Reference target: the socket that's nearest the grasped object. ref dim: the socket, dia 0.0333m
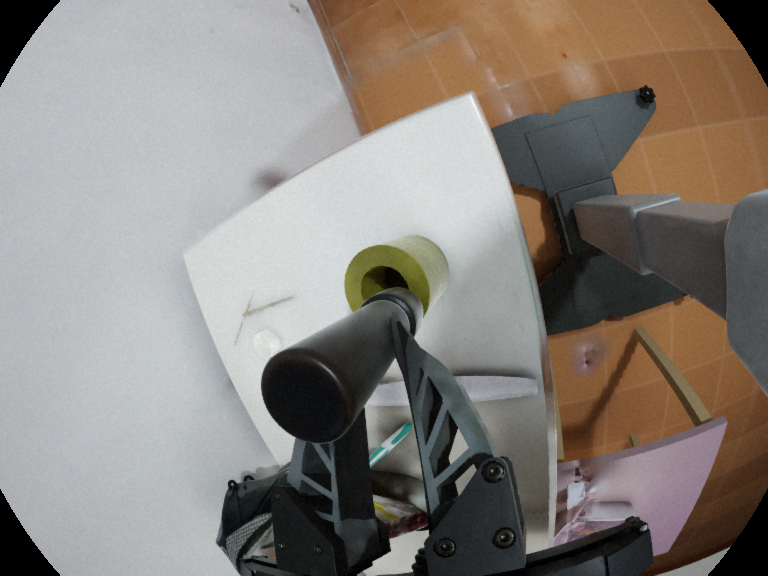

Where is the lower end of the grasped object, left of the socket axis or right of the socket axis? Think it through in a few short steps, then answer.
Leading end at (398, 311), socket at (384, 291)
Gap along the axis ≈ 4.9 mm
Pushed straight in, it lands at (401, 309)
Its miss has a component of 17.7 px right
Scale that way ≈ 1.5 px/mm
Offset = 17.7 / 1.5 = 11.8 mm
So: right
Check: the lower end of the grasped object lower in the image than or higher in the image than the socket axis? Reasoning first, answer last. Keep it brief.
Leading end at (398, 311), socket at (384, 291)
Gap along the axis ≈ 4.9 mm
Pushed straight in, it lands at (401, 309)
Its miss has a component of 15.0 px down in the image
Scale that way ≈ 1.51 px/mm
Offset = 15.0 / 1.51 = 9.9 mm
So: lower
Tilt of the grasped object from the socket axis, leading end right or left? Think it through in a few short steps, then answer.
Leading end at (398, 311)
50 mm back along its center line: (377, 332)
If it were straight, that would be at (360, 347)
The difference has a component of 16.0 px right
At about 1.99 px/mm, that's 16.0 / 1.99 = 8.0 mm
Its tail end leans asin(8.0 / 50) = 9° that way, so its leading end points left
So: left
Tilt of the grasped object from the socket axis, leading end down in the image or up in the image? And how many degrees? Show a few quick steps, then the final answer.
Leading end at (398, 311)
50 mm back along its center line: (377, 332)
If it were straight, that would be at (360, 347)
The difference has a component of 17.4 px up in the image
At about 1.93 px/mm, that's 17.4 / 1.93 = 9.0 mm
Its tail end leans asin(9.0 / 50) = 10° that way, so its leading end points down in the image
So: down, 10 deg
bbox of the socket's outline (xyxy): [361, 265, 408, 316]
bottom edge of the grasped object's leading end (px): (397, 335)
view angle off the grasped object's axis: 15 deg
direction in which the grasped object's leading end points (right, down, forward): [0.24, -0.11, 0.96]
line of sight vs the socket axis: 29 deg
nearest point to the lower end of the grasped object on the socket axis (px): (381, 293)
